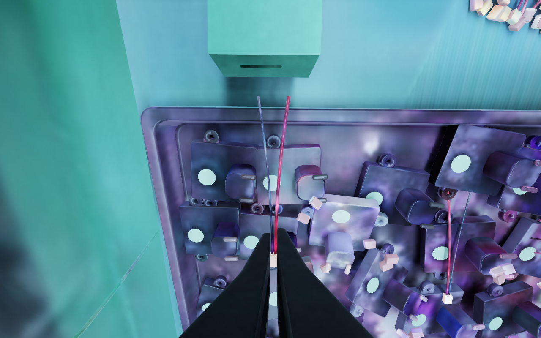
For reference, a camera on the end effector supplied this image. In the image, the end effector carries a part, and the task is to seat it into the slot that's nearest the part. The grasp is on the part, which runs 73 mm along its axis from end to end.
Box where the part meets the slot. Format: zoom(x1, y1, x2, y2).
zoom(190, 40, 380, 230)
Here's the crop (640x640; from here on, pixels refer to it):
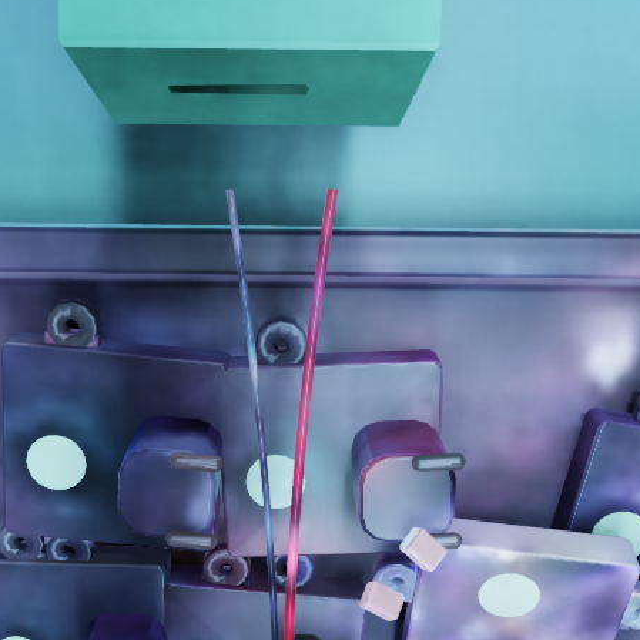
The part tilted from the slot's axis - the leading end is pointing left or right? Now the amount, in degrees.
left, 1°
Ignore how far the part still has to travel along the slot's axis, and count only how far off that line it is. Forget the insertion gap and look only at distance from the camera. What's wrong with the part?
Too far from the camera.
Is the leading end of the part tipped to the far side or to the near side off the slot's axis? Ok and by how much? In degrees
near side, 10°
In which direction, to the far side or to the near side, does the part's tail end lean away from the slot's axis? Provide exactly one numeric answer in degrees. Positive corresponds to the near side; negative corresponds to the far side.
-10
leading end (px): [281, 188]
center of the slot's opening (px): [238, 88]
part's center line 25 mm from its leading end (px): [280, 406]
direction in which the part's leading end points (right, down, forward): [0.00, -0.97, -0.25]
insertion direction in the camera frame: [0.01, -1.00, -0.08]
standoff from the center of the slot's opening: 9 mm
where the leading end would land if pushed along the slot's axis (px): [283, 103]
